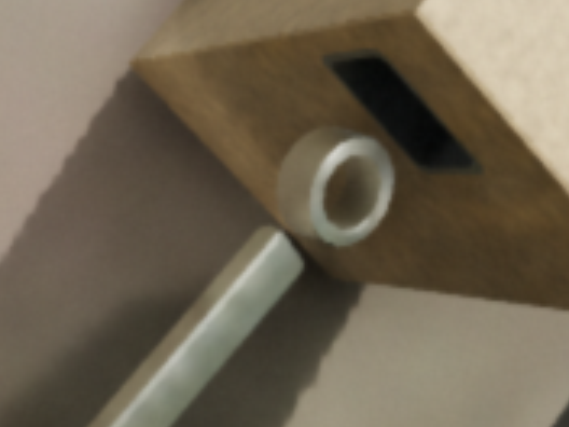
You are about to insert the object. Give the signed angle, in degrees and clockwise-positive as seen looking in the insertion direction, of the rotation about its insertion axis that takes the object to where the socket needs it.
-17.8°
